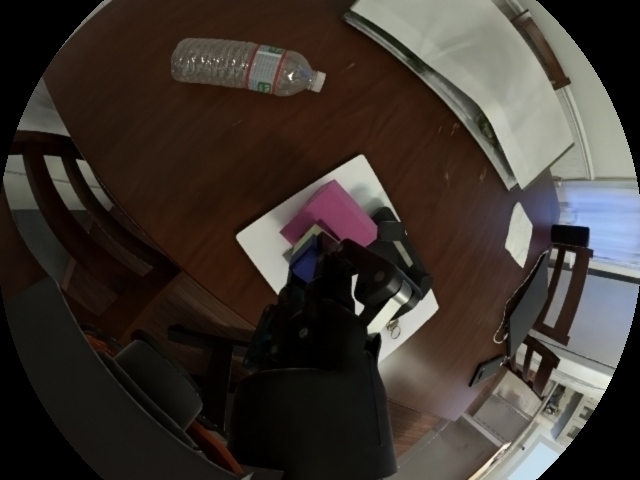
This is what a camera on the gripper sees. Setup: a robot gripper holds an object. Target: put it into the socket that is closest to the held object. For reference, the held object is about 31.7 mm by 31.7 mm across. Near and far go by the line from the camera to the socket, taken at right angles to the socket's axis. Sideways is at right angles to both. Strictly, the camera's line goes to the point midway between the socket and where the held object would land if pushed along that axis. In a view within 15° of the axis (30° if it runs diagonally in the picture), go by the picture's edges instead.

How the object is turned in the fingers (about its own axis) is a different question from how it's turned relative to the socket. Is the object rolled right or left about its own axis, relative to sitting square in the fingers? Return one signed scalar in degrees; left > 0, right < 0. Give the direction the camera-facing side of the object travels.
3
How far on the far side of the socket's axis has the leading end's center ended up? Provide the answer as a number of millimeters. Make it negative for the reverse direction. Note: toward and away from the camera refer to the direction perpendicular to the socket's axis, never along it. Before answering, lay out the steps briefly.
Leading end at [317, 244], socket at [320, 239]
Gap along the axis ≈ 10.2 mm
Pushed straight in, it lands at [320, 239]
Its miss has a component of 0.4 px to the far side
Scale that way ≈ 0.84 px/mm
Offset = 0.4 / 0.84 = 0.5 mm
Answer: 0.5
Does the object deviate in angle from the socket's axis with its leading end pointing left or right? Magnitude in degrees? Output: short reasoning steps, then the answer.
Leading end at [317, 244]
30 mm back along its center line: [315, 261]
If it were straight, that would be at [308, 260]
The difference has a component of 6.7 px right
At about 1.16 px/mm, that's 6.7 / 1.16 = 5.8 mm
Its rear end leans asin(5.8 / 30) = 11° that way, so its leading end points left
Answer: left, 11 deg
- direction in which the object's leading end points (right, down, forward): [0.06, -0.49, 0.87]
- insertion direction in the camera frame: [0.26, -0.45, 0.85]
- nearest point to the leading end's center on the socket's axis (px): [317, 243]
